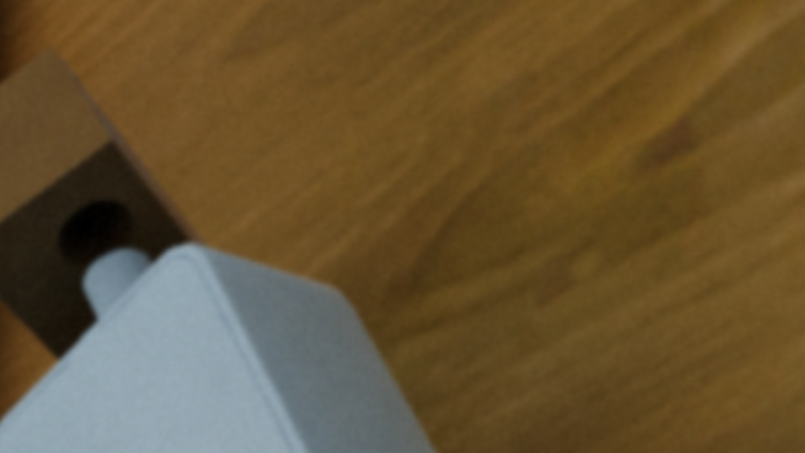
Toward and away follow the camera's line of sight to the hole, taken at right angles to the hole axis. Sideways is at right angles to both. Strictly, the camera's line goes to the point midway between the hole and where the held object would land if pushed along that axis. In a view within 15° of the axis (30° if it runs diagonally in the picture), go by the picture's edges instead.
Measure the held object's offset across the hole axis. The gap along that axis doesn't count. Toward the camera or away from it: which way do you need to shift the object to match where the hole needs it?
Toward
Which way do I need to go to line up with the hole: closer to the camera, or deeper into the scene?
Closer to the camera.
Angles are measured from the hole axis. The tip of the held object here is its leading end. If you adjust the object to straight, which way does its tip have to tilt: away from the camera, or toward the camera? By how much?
Away from the camera, 11 degrees
